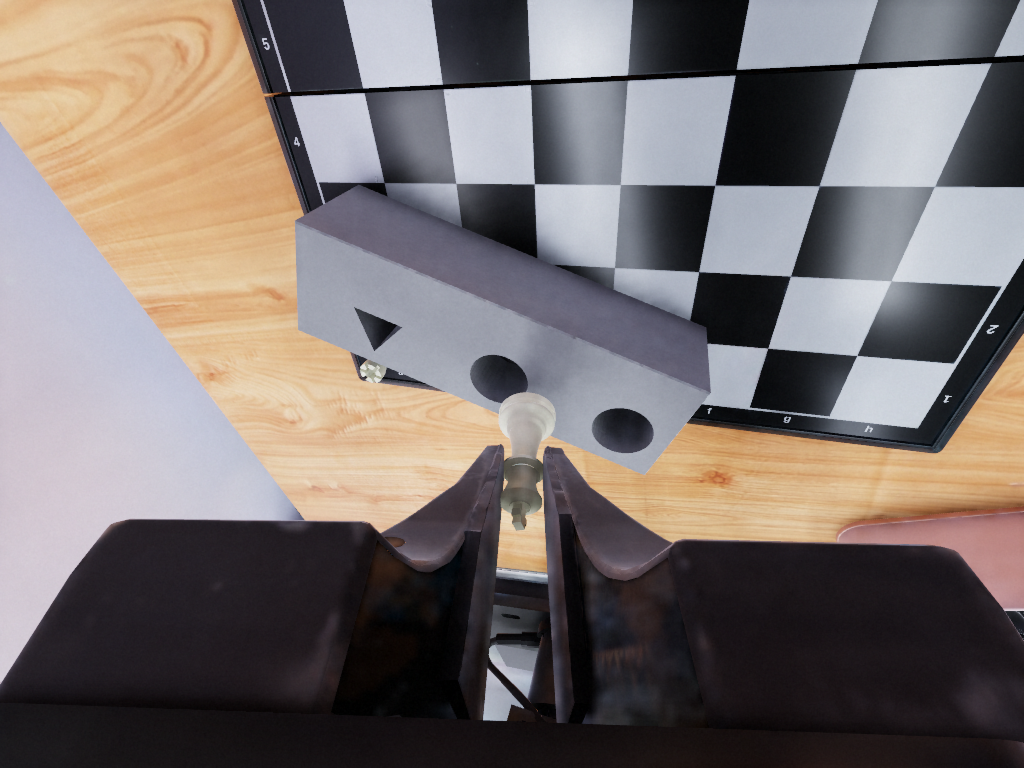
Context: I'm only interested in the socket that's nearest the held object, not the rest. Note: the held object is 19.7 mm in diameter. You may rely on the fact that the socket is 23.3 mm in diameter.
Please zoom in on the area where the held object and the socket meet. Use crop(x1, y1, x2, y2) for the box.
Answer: crop(400, 300, 710, 610)
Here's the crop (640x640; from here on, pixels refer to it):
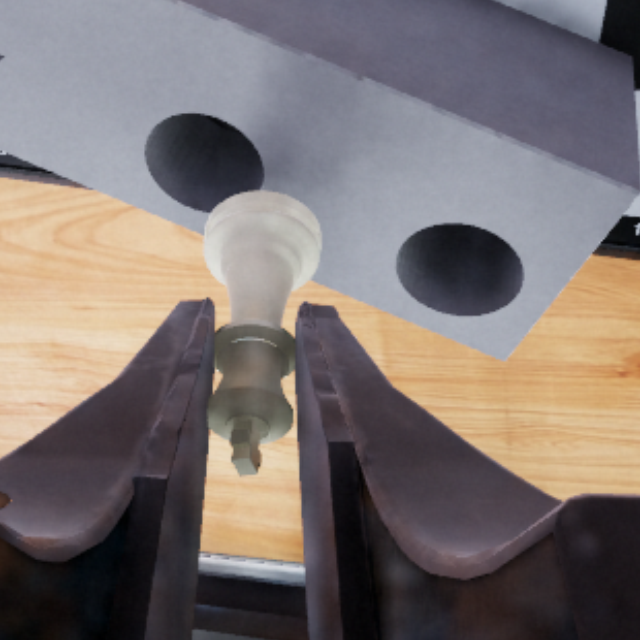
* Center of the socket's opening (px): [203, 165]
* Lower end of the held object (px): [263, 233]
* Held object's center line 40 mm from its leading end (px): [247, 431]
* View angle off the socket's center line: 42 deg
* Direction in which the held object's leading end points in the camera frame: [0.08, -0.63, 0.77]
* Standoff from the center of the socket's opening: 17 mm
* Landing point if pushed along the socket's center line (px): [286, 171]
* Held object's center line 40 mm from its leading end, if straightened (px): [192, 420]
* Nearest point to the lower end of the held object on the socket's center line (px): [174, 224]
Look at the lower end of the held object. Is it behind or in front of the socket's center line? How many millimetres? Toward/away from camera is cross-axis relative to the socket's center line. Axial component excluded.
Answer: In front, 7 mm
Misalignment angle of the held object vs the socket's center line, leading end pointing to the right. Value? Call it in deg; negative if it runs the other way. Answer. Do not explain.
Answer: -11
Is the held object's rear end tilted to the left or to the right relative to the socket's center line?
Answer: Right
